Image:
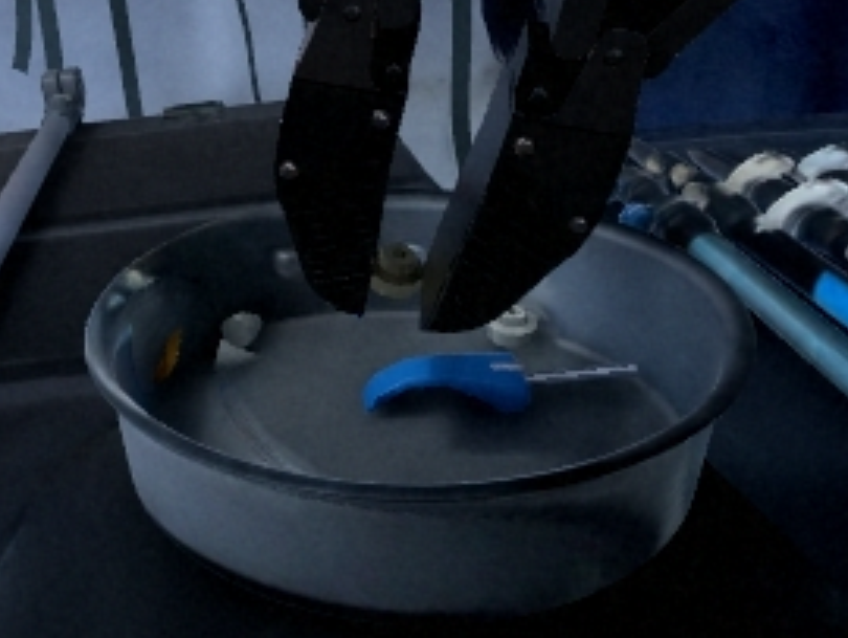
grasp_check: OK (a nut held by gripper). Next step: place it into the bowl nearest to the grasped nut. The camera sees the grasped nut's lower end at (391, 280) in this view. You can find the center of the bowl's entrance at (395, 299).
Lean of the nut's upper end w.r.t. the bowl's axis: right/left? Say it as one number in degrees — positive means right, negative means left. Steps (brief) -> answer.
Lower end at (391, 280)
10 mm back along its center line: (400, 250)
If it were straight, that would be at (391, 244)
The difference has a component of 8.8 px right
At about 4.12 px/mm, that's 8.8 / 4.12 = 2.1 mm
Its upper end leans asin(2.1 / 10) = 12° that way, so its lower end points left
=> 12
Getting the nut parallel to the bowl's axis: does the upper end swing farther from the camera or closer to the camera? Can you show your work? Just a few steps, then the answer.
If it were straight, the nut would be seen about 63° from end-on
It's seen about 49° from end-on
Its upper end leans 63 - 49 = 14° closer to the camera, so its lower end points farther from the camera
=> farther
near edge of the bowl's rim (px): (396, 490)
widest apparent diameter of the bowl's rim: 625 px
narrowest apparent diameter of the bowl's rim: 292 px
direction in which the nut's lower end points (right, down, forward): [-0.08, 0.71, 0.70]
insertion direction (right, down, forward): [0.09, 0.88, 0.46]
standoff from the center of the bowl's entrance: 5.1 mm
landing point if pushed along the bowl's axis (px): (391, 297)
